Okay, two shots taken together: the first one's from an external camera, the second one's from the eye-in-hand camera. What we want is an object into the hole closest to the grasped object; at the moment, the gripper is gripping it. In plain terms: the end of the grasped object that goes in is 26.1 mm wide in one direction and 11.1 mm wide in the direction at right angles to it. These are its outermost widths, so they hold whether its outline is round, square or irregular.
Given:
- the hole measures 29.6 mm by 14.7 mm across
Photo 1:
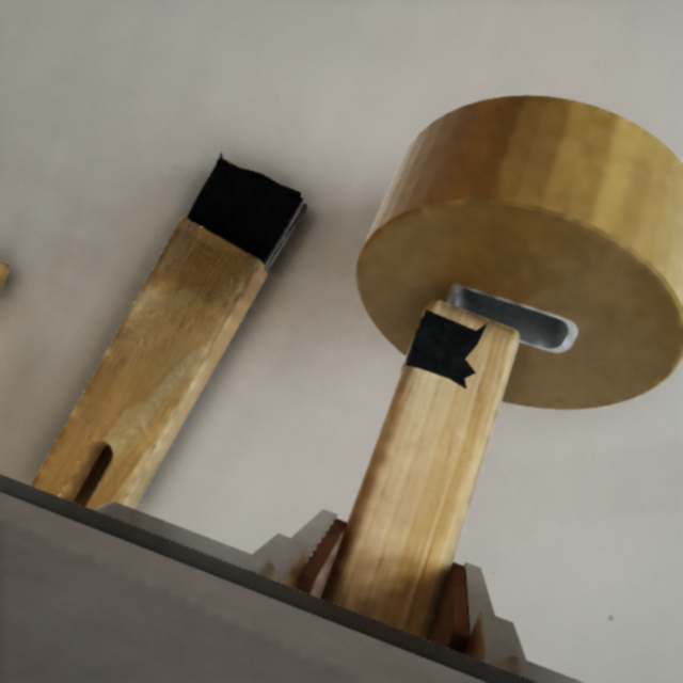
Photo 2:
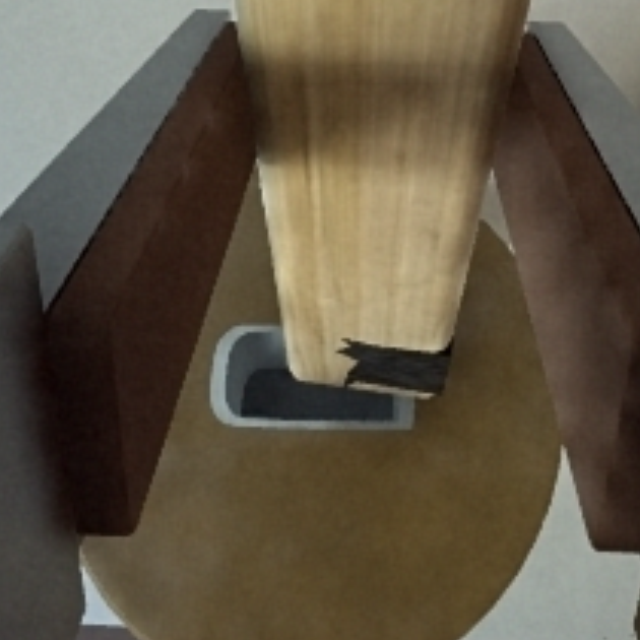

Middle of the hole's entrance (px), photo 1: (509, 320)
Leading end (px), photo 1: (472, 320)
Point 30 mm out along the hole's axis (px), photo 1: (480, 417)
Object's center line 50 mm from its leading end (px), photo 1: (414, 496)
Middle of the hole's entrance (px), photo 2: (313, 373)
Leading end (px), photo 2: (366, 361)
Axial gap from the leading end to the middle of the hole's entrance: 2 mm
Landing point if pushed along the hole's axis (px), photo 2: (366, 365)
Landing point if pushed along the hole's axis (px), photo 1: (475, 313)

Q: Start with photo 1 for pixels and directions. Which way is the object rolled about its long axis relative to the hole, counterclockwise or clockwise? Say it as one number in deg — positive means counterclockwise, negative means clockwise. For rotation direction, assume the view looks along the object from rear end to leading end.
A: -7.4

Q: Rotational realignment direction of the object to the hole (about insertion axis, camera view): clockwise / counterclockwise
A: counterclockwise

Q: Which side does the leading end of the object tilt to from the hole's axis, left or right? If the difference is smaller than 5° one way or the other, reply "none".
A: none

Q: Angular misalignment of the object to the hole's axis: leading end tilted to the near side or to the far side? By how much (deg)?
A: Near side, 6.2°

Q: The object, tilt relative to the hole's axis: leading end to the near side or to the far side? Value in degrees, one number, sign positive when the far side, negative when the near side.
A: -6.2

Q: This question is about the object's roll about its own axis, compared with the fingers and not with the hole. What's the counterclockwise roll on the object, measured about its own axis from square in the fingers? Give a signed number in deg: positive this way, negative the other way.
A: -6.1
